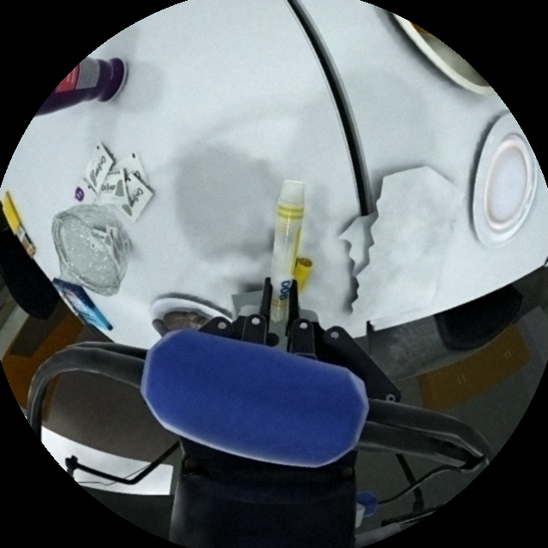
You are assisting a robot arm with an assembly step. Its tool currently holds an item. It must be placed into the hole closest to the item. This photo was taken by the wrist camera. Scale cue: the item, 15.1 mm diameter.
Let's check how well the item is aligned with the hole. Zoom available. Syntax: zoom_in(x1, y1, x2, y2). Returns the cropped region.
zoom_in(230, 270, 350, 390)
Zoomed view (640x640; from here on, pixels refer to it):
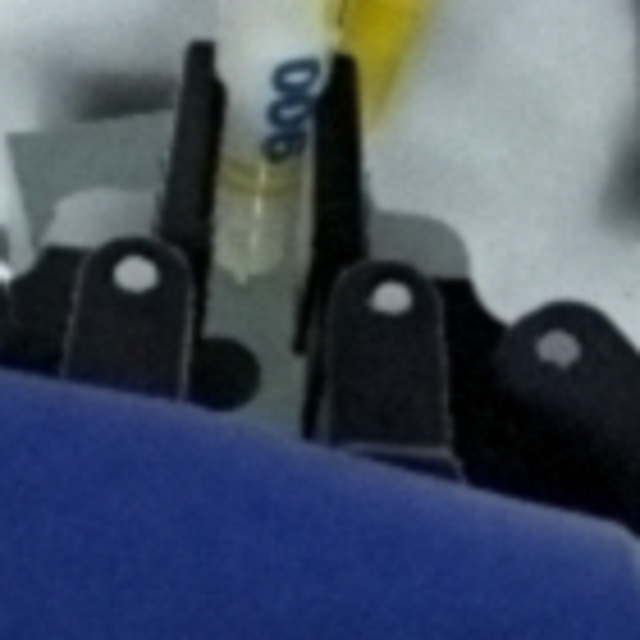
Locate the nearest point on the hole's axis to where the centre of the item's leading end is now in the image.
(245, 282)
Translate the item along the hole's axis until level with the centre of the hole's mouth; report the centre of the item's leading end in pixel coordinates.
(216, 370)
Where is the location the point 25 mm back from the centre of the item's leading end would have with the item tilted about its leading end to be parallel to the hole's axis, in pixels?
(269, 183)
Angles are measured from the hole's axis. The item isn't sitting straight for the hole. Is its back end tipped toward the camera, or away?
Away
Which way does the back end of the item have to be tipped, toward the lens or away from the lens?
Toward the lens
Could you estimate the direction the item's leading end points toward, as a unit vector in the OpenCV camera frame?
[-0.08, 0.81, 0.59]
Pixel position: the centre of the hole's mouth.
(218, 373)
